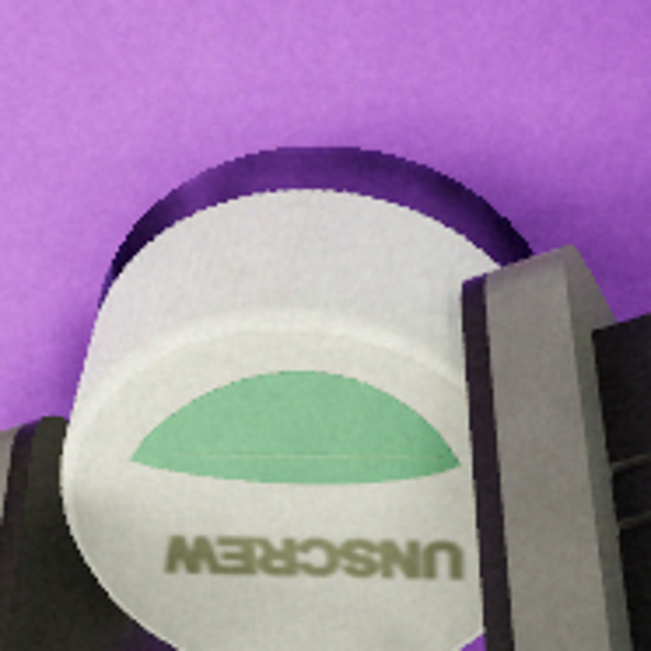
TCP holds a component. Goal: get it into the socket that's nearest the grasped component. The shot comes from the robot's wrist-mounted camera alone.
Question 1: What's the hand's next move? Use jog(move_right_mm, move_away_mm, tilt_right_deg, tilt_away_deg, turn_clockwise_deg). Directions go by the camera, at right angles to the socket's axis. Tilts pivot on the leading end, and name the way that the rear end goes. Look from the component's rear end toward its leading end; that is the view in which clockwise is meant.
jog(0.3, -0.1, 1, -2, 0)
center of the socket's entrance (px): (326, 350)
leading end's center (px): (319, 384)
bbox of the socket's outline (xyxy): [97, 145, 562, 531]
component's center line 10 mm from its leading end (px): (305, 477)
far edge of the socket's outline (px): (307, 529)
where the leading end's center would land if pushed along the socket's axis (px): (322, 351)
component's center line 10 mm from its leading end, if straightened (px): (309, 473)
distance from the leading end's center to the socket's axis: 0.3 mm
